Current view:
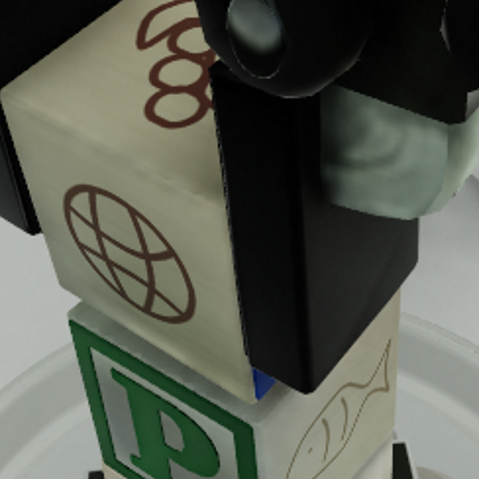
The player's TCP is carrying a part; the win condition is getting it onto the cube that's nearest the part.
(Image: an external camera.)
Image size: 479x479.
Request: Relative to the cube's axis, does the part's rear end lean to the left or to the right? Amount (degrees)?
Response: left, 1 degree
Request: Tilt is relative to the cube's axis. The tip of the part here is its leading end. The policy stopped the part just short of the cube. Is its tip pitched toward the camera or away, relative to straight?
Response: Its tip is pitched away from the camera.
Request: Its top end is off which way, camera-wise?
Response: Toward the camera.
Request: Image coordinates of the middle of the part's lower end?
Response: (233, 261)
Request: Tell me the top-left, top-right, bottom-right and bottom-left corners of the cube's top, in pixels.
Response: (60, 313), (219, 184), (406, 269), (256, 428)
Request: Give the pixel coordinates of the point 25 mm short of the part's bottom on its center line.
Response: (211, 96)
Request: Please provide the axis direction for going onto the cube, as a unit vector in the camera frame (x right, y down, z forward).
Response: [0.06, 0.76, 0.64]
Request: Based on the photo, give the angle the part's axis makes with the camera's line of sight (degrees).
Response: 41 degrees
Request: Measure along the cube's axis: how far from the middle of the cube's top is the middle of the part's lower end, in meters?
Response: 0.005 m
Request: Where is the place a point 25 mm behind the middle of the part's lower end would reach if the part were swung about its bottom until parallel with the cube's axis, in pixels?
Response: (214, 80)
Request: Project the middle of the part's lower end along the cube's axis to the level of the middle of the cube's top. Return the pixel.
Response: (236, 291)
